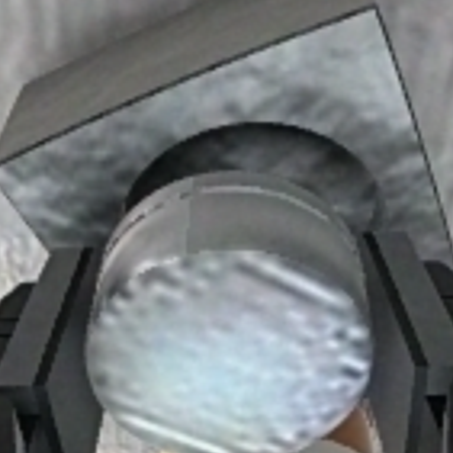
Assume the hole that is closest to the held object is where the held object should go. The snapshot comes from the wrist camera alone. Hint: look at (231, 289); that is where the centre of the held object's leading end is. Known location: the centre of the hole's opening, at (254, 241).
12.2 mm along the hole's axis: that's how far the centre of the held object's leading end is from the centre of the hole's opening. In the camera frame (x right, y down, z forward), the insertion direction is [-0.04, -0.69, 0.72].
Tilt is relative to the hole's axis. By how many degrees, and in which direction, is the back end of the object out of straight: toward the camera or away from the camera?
7°, toward the camera
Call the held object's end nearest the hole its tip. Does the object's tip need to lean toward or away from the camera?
It needs to lean toward the camera.
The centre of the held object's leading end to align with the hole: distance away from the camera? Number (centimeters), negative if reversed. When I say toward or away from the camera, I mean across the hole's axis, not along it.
0.0
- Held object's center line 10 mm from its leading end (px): (232, 329)
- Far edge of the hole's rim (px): (258, 336)
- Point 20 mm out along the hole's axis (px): (261, 325)
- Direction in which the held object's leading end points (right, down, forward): [-0.03, -0.61, 0.79]
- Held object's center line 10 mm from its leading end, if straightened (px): (233, 335)
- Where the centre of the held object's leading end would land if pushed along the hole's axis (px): (229, 240)
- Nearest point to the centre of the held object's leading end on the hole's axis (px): (258, 289)
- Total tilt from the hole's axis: 7 deg
